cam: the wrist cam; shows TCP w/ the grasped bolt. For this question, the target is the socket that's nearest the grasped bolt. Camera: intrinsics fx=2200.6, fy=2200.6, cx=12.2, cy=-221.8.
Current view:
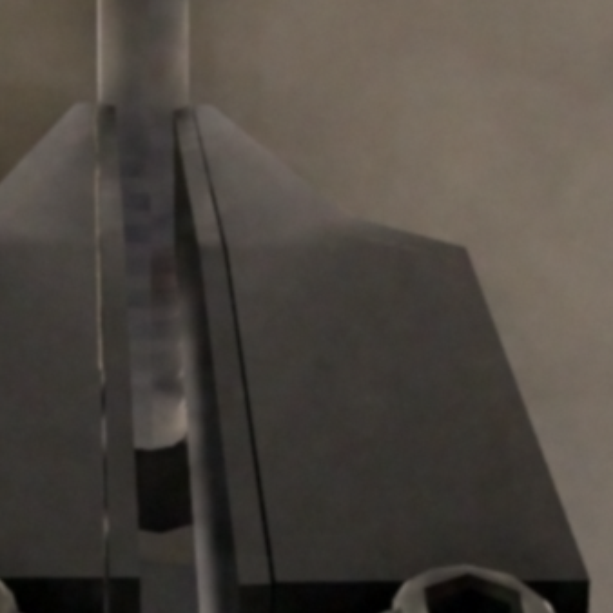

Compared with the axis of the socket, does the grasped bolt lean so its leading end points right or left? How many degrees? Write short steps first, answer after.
Leading end at (145, 433)
20 mm back along its center line: (143, 122)
If it were straight, that would be at (149, 158)
The difference has a component of 6.8 px left
At about 16.55 px/mm, that's 6.8 / 16.55 = 0.4 mm
Its rear end leans asin(0.4 / 20) = 1° that way, so its leading end points right
Answer: 1° right
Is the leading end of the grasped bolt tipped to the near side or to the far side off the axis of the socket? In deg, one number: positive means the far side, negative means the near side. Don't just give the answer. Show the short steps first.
Leading end at (145, 433)
20 mm back along its center line: (143, 122)
If it were straight, that would be at (149, 158)
The difference has a component of 45.7 px to the far side
At about 8.67 px/mm, that's 45.7 / 8.67 = 5.3 mm
Its rear end leans asin(5.3 / 20) = 15° that way, so its leading end points to the near side
Answer: -15
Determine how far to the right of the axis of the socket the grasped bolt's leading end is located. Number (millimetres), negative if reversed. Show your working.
Leading end at (145, 433), socket at (150, 482)
Gap along the axis ≈ 4.0 mm
Pushed straight in, it lands at (145, 484)
Its miss has a component of 4.9 px left
Scale that way ≈ 15.8 px/mm
Offset = 4.9 / 15.8 = 0.3 mm
Answer: -0.3
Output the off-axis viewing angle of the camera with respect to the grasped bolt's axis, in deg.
67
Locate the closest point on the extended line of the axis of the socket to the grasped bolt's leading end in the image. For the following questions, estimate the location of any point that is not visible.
(150, 431)
